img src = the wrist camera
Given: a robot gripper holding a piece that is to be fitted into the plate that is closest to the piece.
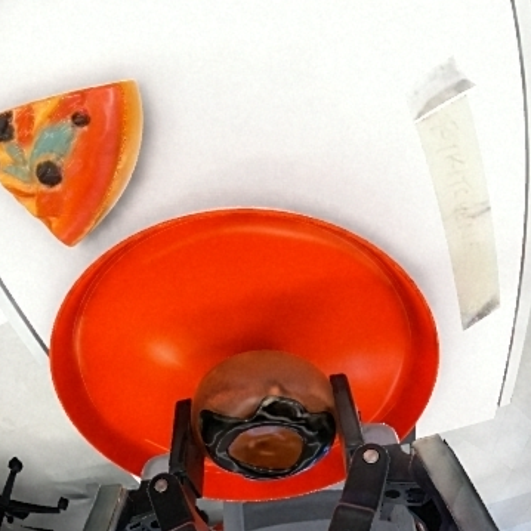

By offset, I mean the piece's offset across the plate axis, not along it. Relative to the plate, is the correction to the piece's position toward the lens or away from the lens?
Away from the lens
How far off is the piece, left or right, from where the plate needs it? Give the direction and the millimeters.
8.4 mm right
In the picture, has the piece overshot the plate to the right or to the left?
It has overshot to the right.
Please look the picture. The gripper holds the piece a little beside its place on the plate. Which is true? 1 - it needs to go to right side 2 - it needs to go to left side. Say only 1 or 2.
2
